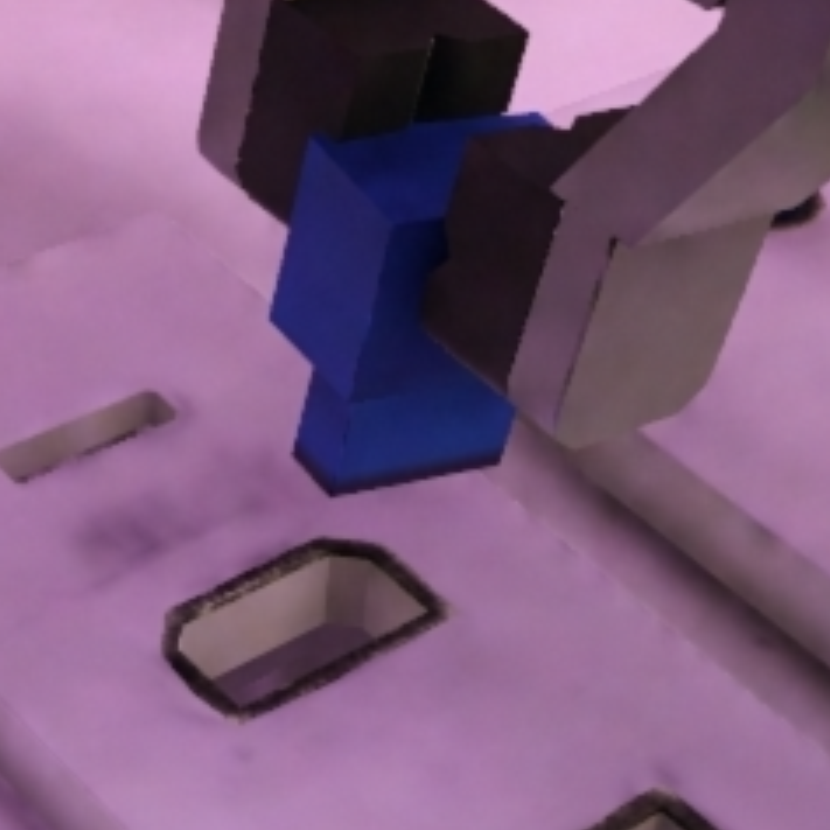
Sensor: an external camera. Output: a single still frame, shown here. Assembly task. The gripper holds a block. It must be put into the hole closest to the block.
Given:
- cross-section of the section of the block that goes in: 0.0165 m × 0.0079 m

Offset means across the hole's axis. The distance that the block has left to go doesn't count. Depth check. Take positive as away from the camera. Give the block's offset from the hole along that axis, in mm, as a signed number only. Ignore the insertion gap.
+6.2

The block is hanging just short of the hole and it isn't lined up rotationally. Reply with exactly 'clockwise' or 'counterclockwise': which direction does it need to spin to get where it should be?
counterclockwise

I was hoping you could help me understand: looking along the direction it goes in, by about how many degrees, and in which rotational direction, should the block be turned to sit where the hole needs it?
7° counterclockwise

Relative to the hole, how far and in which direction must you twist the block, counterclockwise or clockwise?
Twist it 7° counterclockwise.

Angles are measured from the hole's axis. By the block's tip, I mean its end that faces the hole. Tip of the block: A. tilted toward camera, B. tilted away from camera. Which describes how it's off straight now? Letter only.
A

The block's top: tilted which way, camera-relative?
Away from the camera.

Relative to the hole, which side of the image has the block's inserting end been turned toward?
Left

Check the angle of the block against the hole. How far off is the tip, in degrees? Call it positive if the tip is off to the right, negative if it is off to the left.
-8°

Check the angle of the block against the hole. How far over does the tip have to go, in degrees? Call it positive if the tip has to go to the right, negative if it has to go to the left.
+8°

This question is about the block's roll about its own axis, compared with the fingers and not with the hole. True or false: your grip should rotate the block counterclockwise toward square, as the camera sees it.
True

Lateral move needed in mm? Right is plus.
-6.1 mm

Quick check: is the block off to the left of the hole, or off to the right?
It's off to the right.
